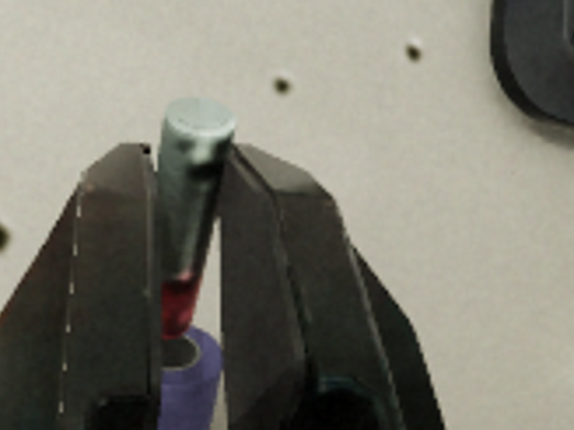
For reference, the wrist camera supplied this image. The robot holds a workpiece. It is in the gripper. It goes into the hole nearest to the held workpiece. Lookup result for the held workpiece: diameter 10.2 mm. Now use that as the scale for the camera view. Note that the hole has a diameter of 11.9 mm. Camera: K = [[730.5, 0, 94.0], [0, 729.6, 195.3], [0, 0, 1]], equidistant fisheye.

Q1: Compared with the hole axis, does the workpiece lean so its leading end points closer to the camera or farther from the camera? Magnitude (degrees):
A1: 17 degrees farther
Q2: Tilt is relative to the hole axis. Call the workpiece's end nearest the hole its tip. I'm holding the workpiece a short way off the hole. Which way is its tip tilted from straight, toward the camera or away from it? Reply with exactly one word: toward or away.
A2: away
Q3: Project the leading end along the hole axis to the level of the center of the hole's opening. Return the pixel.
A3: (159, 349)
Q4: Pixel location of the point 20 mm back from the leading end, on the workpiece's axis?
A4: (178, 241)
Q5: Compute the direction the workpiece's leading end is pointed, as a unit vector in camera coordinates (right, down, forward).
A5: [-0.06, 0.77, 0.64]
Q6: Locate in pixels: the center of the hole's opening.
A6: (164, 349)
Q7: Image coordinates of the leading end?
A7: (162, 323)
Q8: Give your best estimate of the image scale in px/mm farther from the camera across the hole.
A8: 3.0
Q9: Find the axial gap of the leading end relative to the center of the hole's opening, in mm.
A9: 5.6
